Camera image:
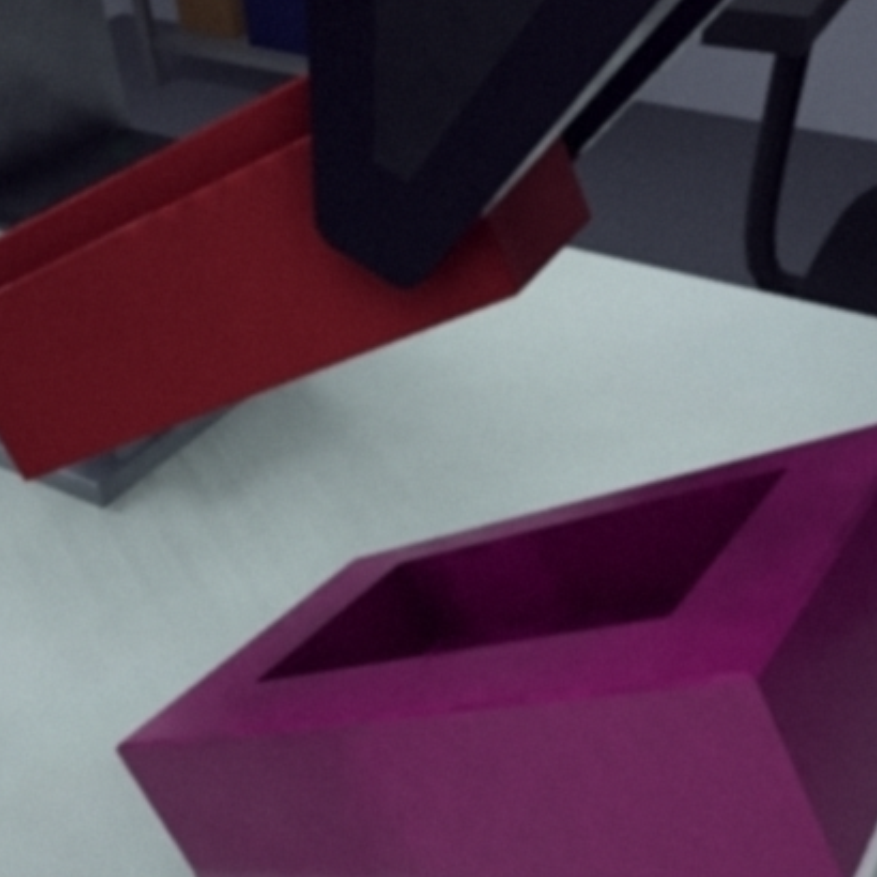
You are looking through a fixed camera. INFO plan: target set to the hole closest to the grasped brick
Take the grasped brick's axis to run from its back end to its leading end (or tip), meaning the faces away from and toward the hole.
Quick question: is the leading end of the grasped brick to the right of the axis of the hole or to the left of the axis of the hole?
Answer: Left
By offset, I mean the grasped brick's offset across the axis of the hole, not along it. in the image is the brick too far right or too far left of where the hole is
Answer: too far left
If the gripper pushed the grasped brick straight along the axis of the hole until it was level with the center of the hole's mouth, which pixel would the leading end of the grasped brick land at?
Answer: [445, 619]
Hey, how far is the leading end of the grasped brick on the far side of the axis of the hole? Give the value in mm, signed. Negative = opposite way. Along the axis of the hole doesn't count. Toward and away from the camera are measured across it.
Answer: -3
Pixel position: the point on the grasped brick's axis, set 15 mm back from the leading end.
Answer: [242, 223]
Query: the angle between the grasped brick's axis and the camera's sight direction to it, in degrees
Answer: 83
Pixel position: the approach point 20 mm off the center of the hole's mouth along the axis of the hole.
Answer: [429, 438]
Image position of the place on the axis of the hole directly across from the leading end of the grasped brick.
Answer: [369, 318]
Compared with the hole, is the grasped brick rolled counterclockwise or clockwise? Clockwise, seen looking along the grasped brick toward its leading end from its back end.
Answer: Counterclockwise
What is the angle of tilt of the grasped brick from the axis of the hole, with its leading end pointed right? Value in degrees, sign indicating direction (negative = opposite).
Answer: -1
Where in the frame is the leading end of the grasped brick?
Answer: [305, 352]
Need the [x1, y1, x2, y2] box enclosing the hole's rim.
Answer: [252, 466, 790, 683]
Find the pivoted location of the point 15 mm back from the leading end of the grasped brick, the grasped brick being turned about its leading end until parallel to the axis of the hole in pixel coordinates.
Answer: [239, 225]
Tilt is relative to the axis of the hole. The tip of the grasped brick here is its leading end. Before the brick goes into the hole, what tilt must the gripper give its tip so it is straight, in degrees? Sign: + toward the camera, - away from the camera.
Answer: +5°
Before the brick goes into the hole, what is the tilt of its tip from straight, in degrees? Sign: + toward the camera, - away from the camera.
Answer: -5°
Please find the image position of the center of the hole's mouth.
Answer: [501, 582]
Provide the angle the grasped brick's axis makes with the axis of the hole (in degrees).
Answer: 5
